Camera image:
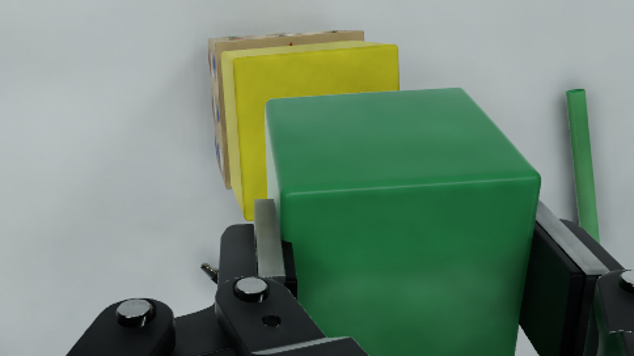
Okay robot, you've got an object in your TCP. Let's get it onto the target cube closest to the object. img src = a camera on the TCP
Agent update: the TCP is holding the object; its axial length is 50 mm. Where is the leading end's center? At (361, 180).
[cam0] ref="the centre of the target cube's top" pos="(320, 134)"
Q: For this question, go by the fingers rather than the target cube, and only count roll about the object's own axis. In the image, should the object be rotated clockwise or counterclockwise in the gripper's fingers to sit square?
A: clockwise
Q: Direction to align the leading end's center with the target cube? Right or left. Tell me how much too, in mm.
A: Left, 4.1 mm
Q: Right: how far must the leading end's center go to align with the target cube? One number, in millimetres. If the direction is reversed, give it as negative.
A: -4.1
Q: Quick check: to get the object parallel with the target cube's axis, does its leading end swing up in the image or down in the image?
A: Down
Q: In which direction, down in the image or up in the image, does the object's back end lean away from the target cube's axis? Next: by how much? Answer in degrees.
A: Down, 14.7°
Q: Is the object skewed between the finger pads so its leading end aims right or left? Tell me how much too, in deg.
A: Left, 1.6°
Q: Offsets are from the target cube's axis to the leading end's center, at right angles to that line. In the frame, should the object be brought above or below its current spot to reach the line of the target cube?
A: Above
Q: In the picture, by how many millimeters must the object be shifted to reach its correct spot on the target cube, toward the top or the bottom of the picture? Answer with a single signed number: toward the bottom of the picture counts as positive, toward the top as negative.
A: -7.0 mm
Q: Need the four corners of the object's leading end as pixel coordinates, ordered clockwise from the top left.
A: (264, 96), (464, 84), (448, 254), (270, 265)
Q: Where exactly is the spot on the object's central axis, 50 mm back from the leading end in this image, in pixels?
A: (406, 291)
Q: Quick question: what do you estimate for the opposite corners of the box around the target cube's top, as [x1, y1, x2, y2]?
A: [231, 43, 404, 223]
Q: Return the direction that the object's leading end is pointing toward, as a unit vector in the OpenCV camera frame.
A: [-0.03, -0.46, 0.89]
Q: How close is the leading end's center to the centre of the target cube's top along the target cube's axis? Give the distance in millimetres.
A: Hard to tell from nearly end-on: roughly 24 to 47 mm. A look from the side would settle it.
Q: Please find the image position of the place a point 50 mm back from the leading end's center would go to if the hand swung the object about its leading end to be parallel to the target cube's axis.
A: (426, 232)
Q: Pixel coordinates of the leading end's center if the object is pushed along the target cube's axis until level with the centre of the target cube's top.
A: (333, 157)
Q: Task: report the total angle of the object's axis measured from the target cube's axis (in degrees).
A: 15.1°
